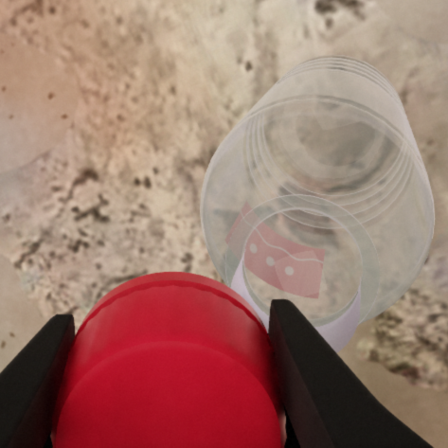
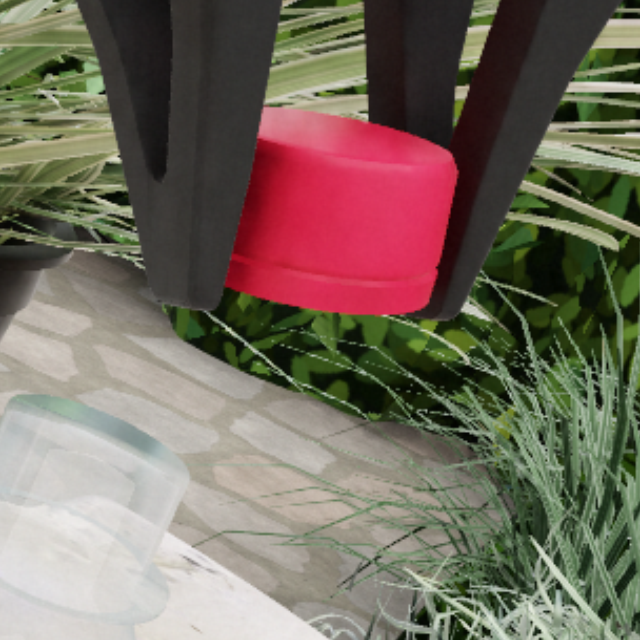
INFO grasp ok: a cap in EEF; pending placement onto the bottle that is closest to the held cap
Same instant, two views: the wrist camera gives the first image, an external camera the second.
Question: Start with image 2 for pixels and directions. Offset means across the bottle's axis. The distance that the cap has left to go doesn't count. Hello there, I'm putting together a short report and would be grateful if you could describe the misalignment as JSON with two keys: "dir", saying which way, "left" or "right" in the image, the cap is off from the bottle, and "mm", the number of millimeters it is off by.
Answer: {"dir": "right", "mm": 14.6}
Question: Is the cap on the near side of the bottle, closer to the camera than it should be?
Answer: No
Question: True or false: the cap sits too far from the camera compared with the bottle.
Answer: True
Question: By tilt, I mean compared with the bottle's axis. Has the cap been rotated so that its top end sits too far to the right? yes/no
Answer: no
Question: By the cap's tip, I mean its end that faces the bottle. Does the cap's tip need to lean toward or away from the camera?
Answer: It needs to lean toward the camera.
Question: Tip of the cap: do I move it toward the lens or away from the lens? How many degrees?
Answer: Toward the lens, 5°
